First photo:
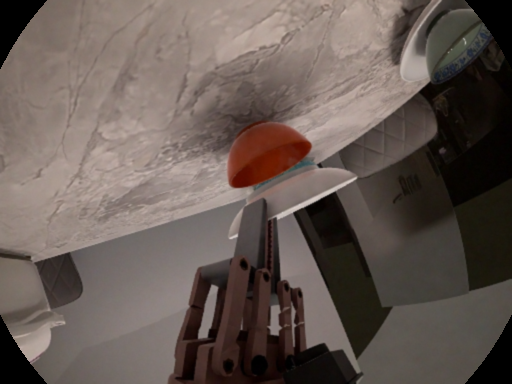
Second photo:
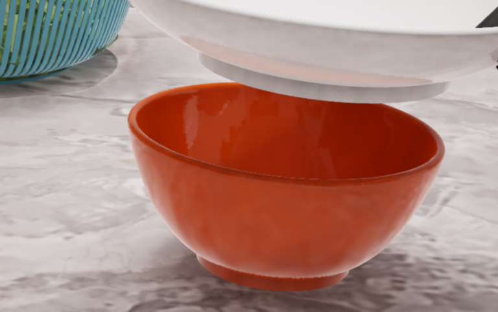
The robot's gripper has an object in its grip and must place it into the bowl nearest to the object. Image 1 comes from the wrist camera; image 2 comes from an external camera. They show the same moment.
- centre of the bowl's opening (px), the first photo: (271, 167)
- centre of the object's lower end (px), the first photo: (282, 184)
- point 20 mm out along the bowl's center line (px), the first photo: (278, 181)
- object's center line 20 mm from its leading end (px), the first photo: (289, 200)
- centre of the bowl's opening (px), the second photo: (286, 126)
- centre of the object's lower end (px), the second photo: (323, 65)
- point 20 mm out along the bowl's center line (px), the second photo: (292, 73)
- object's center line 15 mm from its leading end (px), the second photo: (328, 22)
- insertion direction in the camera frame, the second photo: [-0.09, 0.94, 0.32]
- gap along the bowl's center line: 29 mm
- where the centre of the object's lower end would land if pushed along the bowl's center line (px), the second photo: (314, 145)
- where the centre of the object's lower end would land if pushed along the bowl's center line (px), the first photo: (270, 162)

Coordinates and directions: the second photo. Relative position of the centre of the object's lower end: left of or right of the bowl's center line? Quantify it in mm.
11 mm right

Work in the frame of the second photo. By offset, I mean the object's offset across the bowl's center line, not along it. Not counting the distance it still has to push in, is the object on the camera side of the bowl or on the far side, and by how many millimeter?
On the camera side, 19 mm.
